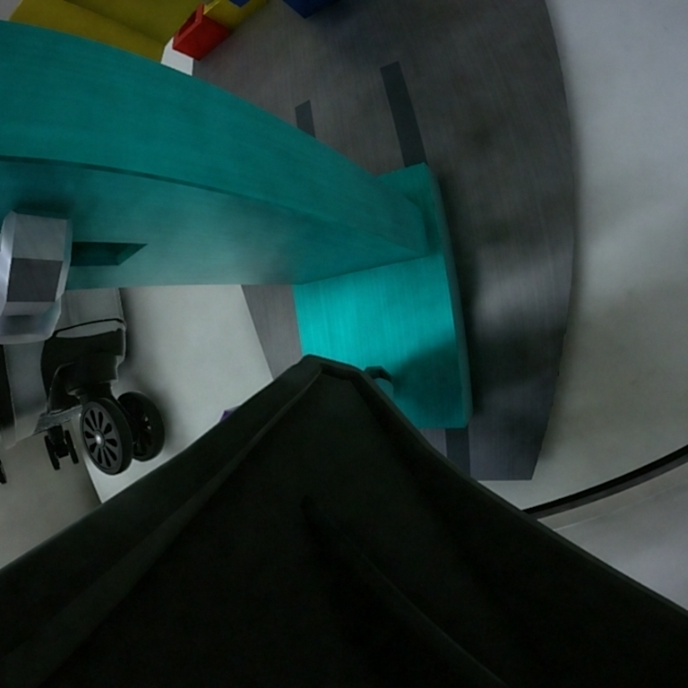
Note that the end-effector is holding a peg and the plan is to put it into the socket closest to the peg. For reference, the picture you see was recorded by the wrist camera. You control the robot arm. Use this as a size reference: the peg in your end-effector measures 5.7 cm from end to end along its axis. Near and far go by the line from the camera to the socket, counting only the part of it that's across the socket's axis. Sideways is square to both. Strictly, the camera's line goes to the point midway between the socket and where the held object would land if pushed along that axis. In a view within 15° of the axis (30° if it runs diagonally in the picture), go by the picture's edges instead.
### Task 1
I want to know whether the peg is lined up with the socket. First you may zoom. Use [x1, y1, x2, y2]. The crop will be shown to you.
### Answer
[340, 340, 440, 440]
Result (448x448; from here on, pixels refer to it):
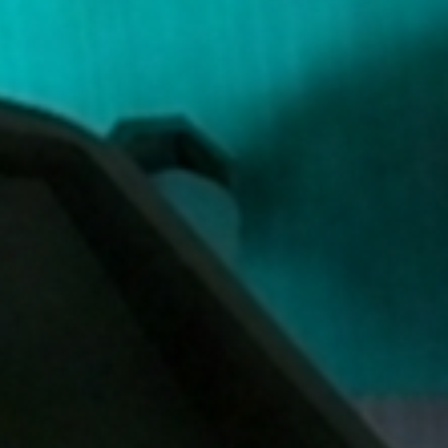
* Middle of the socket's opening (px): [161, 201]
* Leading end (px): [204, 217]
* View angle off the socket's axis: 29°
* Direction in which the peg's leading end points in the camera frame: [0.49, -0.11, 0.86]
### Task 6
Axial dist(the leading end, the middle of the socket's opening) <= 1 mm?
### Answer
Yes
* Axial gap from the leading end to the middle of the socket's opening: 0.6 mm
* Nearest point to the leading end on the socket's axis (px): [157, 203]
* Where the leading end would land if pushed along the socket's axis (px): [208, 215]
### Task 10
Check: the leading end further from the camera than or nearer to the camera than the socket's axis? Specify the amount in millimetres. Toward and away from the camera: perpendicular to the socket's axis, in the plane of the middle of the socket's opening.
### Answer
Nearer, 2.5 mm
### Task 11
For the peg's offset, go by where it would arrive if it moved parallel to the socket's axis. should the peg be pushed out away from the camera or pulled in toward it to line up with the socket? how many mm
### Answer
pushed out away from the camera, 2.5 mm
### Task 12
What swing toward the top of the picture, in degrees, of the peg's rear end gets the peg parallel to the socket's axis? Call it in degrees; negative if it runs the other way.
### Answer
-1
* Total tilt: 1°
